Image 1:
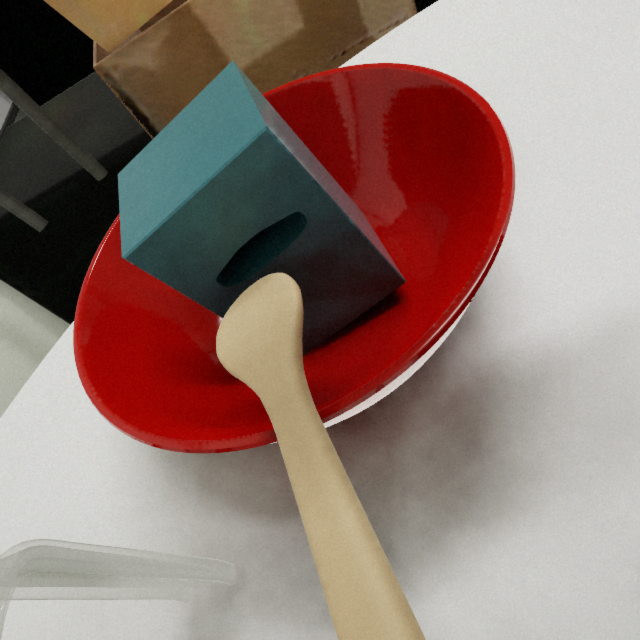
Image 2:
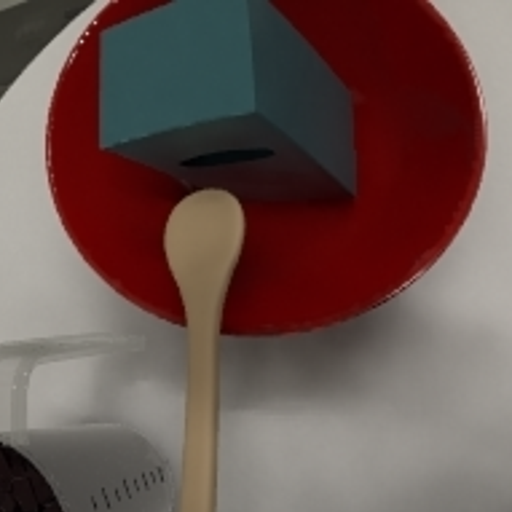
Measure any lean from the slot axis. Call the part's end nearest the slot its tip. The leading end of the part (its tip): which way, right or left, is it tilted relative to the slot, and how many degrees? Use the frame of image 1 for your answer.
Left, 3°
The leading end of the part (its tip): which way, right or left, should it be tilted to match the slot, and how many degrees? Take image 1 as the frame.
Right, 3°
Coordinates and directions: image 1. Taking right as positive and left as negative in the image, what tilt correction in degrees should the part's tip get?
3°
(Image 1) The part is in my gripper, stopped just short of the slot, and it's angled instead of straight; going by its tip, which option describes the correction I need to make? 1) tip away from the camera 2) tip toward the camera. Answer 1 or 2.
2
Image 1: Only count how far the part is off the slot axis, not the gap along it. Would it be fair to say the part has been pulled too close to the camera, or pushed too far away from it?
pushed
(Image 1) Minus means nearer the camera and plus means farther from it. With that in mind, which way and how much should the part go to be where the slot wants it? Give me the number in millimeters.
-4.9 mm
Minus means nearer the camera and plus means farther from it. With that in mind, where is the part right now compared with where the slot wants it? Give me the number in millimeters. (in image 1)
+4.9 mm
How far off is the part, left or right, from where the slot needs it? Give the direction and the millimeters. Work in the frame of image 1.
7.8 mm left
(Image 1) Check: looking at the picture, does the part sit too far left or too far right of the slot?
Too far left
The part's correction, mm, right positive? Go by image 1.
7.8 mm
